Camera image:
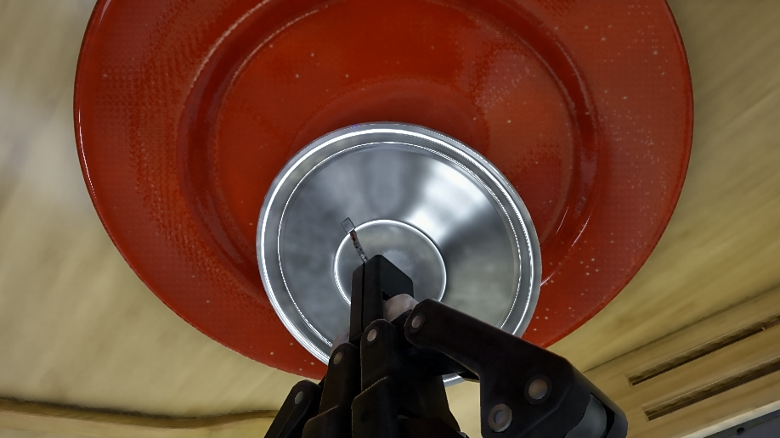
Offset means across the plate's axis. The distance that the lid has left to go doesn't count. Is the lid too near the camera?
No
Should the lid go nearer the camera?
Yes
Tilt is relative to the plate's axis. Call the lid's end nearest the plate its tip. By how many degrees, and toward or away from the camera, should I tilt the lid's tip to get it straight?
16 degrees, toward the camera.
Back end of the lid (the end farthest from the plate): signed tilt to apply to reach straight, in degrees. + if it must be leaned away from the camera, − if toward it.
16°
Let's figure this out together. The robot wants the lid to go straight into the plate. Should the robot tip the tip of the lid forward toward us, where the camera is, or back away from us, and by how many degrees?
Forward toward us, 16 degrees.
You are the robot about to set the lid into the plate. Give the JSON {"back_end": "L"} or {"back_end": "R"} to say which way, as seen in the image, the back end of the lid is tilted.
{"back_end": "L"}
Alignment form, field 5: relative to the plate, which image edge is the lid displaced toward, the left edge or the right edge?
Left edge
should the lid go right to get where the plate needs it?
yes
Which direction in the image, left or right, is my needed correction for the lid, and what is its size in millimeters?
Right, 3.0 mm
